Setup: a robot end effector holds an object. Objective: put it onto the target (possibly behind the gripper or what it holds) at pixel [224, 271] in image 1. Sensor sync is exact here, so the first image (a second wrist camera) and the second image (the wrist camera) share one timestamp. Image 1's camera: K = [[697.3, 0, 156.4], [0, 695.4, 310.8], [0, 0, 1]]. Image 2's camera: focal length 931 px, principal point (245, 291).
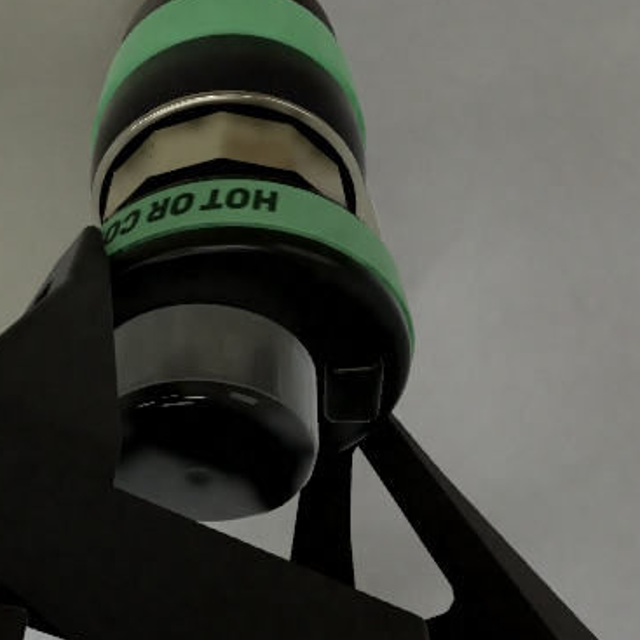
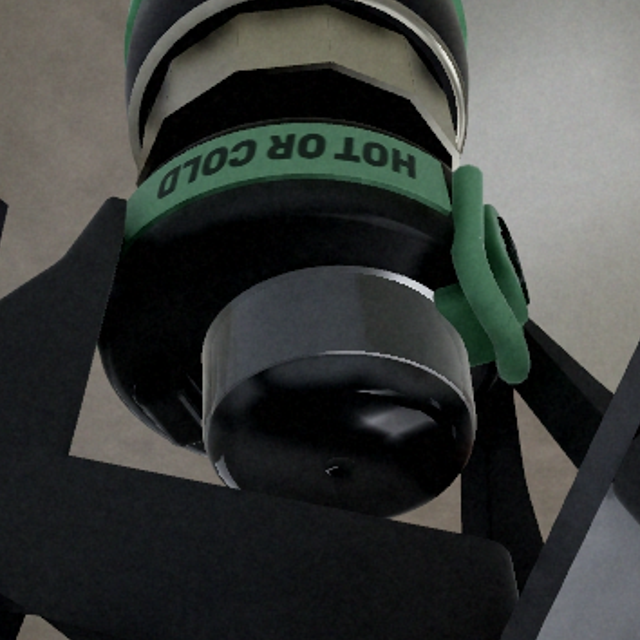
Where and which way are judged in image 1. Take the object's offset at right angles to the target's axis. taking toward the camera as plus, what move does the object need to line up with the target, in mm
-3.5 mm
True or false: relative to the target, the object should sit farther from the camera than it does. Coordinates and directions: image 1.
True
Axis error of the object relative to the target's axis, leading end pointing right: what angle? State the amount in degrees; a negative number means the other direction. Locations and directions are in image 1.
0
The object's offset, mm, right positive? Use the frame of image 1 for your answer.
1.5 mm
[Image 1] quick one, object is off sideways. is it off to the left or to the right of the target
to the right
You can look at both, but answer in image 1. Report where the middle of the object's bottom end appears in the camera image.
(230, 304)
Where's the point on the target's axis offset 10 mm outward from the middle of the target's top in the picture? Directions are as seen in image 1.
(224, 298)
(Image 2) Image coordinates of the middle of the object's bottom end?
(298, 270)
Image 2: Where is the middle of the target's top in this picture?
(298, 203)
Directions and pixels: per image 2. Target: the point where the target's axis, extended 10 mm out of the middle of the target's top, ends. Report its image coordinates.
(299, 235)
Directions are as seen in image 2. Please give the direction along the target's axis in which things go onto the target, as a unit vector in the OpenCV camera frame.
[0.02, -0.71, 0.70]
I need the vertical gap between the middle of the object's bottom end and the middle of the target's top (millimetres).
15.8
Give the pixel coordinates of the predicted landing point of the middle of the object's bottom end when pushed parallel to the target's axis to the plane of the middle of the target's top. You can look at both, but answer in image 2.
(297, 217)
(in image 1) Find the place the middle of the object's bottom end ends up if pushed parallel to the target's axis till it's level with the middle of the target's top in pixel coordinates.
(230, 261)
